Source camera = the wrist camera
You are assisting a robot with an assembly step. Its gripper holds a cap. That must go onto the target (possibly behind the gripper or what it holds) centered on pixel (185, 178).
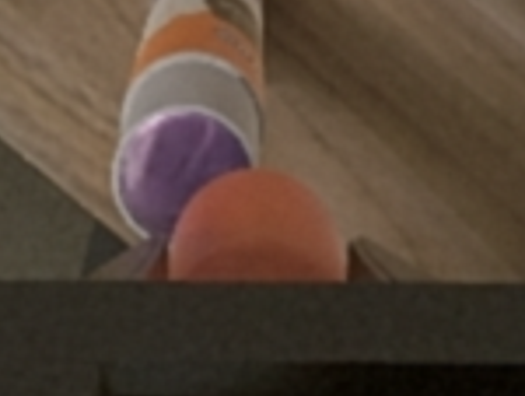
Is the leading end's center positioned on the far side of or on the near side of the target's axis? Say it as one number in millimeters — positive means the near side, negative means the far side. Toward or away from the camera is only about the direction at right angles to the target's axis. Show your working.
Leading end at (256, 258), target at (185, 178)
Gap along the axis ≈ 9.8 mm
Pushed straight on, it lands at (256, 222)
Its miss has a component of 37.9 px to the far side
Scale that way ≈ 5.95 px/mm
Offset = 37.9 / 5.95 = 6.4 mm
Answer: -6.4
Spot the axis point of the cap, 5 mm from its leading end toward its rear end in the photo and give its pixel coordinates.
(256, 274)
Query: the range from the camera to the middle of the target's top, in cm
18.7 cm
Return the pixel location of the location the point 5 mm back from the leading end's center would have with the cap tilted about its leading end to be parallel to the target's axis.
(256, 278)
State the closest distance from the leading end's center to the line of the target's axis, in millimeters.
13.9
